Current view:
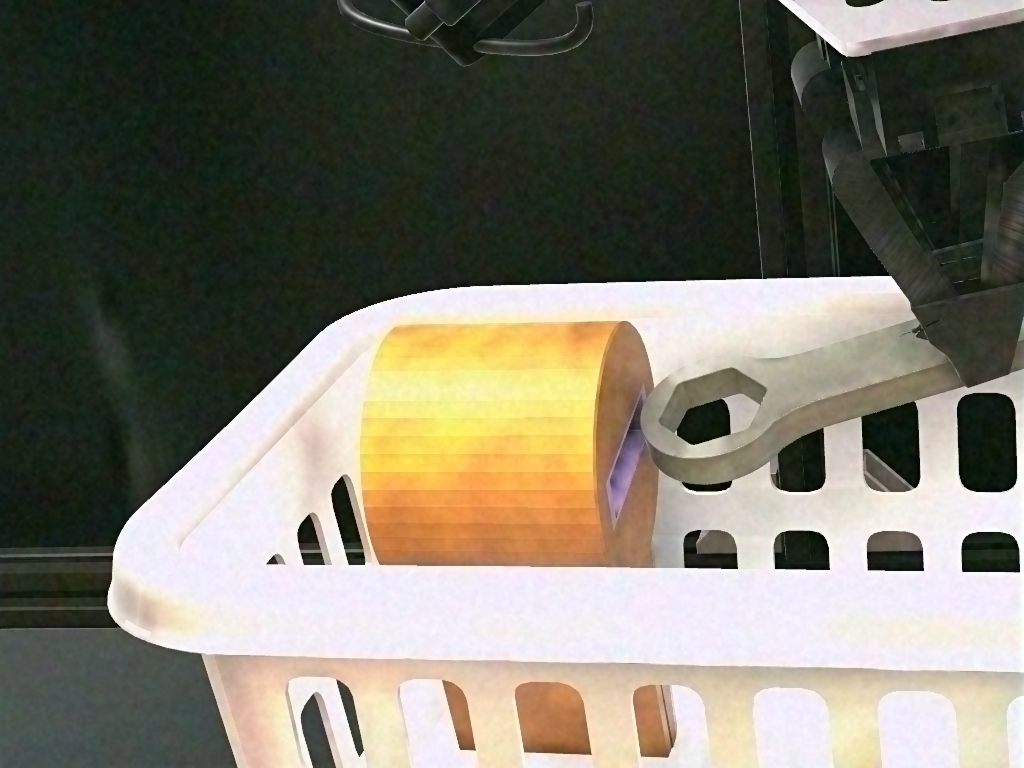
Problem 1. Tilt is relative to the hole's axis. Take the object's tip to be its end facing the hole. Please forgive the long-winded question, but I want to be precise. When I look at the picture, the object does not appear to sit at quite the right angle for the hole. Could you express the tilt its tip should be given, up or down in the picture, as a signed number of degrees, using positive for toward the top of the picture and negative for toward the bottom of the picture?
+16°
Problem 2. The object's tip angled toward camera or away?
toward
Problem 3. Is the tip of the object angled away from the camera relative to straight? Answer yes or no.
no
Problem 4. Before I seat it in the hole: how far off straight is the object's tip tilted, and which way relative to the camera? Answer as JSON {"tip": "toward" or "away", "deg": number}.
{"tip": "toward", "deg": 8}
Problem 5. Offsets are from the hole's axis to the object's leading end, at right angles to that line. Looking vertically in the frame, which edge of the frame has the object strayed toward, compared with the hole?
The top edge
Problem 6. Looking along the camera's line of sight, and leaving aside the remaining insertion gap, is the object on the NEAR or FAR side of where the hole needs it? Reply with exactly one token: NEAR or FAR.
FAR
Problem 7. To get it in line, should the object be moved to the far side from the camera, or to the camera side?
To the camera side, 8.3 mm.
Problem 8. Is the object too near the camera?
No
